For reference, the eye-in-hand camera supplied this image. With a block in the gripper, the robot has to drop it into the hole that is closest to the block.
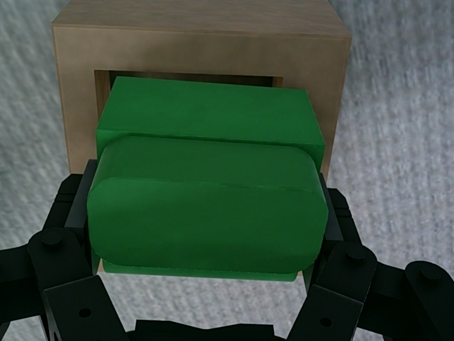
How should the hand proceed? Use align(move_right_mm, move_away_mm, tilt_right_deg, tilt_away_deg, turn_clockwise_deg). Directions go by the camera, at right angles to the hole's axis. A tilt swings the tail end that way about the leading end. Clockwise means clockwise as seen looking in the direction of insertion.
align(-6.8, 4.2, 0, -1, -2)
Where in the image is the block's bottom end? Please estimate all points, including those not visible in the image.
(206, 163)
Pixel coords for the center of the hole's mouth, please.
(188, 154)
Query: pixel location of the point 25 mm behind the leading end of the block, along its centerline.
(205, 204)
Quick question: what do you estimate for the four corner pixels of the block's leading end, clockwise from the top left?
(116, 76), (306, 89), (280, 235), (120, 227)
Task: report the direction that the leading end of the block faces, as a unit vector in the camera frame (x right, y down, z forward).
[-0.02, -0.54, 0.84]
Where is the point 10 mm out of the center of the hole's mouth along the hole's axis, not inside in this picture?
(187, 168)
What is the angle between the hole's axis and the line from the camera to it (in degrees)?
30.4
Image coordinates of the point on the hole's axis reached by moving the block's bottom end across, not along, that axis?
(186, 172)
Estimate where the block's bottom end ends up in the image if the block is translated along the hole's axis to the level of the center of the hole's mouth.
(206, 146)
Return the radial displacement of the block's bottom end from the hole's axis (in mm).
8
